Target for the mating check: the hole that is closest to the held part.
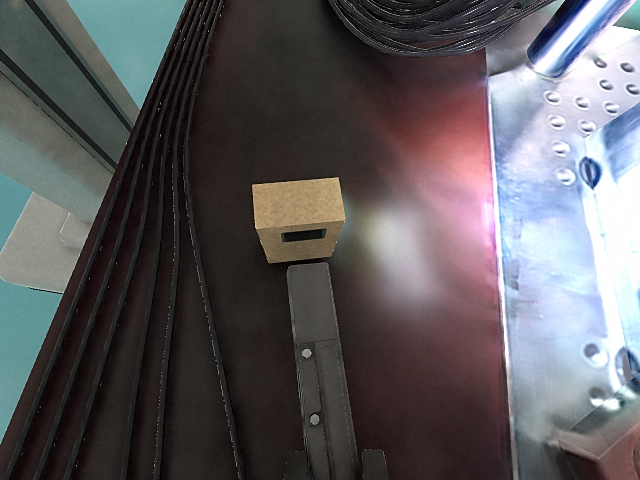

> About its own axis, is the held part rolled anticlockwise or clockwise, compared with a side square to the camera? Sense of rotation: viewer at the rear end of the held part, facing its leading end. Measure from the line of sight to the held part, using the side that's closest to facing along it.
clockwise

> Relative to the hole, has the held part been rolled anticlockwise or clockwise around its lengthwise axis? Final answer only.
clockwise

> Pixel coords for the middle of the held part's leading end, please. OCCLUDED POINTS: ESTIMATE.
[306, 266]

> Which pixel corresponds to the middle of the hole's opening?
[303, 235]

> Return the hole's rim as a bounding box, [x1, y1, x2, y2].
[283, 228, 324, 242]

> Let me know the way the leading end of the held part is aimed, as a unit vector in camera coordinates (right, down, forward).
[-0.14, -0.93, 0.33]

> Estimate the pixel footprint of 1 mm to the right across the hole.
2.1

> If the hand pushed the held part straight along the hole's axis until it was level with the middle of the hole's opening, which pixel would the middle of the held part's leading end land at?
[302, 235]

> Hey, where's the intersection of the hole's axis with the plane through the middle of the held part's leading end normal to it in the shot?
[307, 267]

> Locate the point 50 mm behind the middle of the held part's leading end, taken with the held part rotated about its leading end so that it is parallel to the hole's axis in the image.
[321, 386]

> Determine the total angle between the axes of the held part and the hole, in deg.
1 degree
